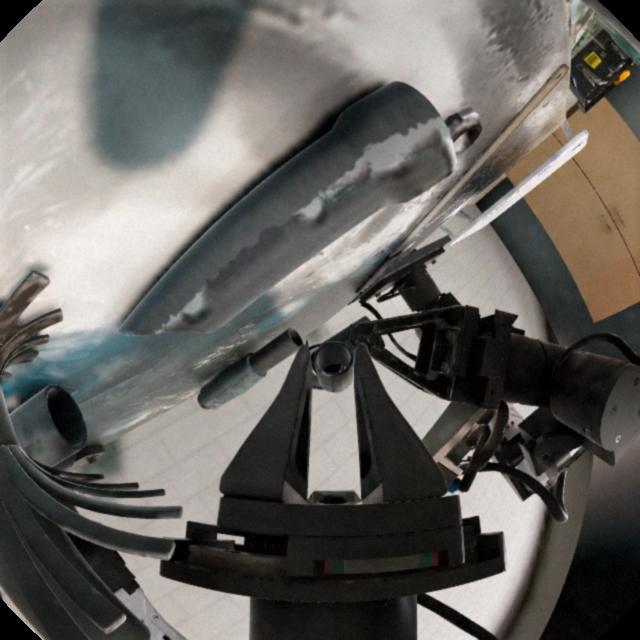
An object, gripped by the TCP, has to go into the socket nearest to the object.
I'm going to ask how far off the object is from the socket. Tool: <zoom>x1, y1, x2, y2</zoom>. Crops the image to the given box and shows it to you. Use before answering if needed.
<zoom>280, 310, 390, 420</zoom>
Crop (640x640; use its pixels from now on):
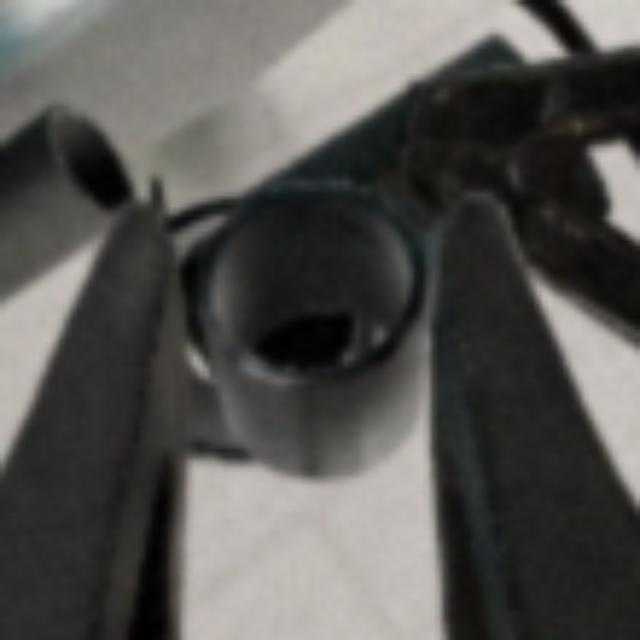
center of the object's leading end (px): (323, 390)
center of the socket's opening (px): (239, 333)
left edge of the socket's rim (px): (120, 332)
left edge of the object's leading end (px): (222, 391)
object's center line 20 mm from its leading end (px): (313, 299)
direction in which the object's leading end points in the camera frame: [0.09, 0.55, 0.83]

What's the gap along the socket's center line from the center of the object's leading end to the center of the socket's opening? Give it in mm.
Can't tell exactly from nearly end-on: about 5 to 23 mm. A look from the side would settle it.
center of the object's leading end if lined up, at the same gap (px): (232, 341)

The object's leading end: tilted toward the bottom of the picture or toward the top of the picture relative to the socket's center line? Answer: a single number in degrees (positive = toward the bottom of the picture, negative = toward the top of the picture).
28

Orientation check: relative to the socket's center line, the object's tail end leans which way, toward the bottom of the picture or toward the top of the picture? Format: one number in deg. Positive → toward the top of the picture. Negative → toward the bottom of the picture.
28

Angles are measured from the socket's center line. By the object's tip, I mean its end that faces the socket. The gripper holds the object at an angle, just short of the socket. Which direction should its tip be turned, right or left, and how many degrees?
Left, 2 degrees

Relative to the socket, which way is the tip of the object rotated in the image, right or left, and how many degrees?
Right, 2 degrees

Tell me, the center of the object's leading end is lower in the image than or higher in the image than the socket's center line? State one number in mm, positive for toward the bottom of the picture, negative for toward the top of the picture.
4.7
